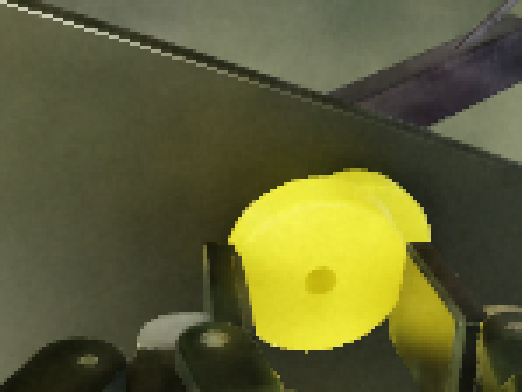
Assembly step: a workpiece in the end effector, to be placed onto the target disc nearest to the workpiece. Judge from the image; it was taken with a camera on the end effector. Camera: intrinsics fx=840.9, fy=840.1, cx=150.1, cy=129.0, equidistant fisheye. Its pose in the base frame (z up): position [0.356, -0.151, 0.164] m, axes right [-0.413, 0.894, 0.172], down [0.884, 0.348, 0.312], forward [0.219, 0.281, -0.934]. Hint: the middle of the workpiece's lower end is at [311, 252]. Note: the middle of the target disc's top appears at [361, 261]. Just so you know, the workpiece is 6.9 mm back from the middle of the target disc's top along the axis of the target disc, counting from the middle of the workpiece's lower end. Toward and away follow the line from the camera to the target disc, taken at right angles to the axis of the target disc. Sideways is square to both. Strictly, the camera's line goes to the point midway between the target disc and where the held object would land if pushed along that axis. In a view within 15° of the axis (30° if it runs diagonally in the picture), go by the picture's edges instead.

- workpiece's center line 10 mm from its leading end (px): [320, 279]
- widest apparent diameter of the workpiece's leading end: 174 px
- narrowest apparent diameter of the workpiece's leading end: 143 px
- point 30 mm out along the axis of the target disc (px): [420, 329]
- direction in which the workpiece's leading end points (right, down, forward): [-0.01, -0.41, 0.91]
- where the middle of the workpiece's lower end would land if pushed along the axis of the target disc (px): [300, 238]
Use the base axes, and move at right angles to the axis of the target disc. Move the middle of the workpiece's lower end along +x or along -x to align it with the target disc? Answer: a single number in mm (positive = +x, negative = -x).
0.3
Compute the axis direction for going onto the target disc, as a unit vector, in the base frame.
[0.00, 0.00, -1.00]
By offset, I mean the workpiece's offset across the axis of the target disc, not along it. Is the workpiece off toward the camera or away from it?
toward
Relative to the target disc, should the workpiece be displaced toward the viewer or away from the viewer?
Away from the viewer
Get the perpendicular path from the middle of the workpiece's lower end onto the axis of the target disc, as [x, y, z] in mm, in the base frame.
[0.3, 16.6, 0.0]
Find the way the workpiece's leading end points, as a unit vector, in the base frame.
[-0.16, 0.11, -0.98]
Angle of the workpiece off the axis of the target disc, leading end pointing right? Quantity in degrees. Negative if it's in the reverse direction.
11
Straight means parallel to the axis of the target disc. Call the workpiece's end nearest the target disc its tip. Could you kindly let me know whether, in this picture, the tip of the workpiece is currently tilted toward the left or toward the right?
The tip is tilted toward the right.
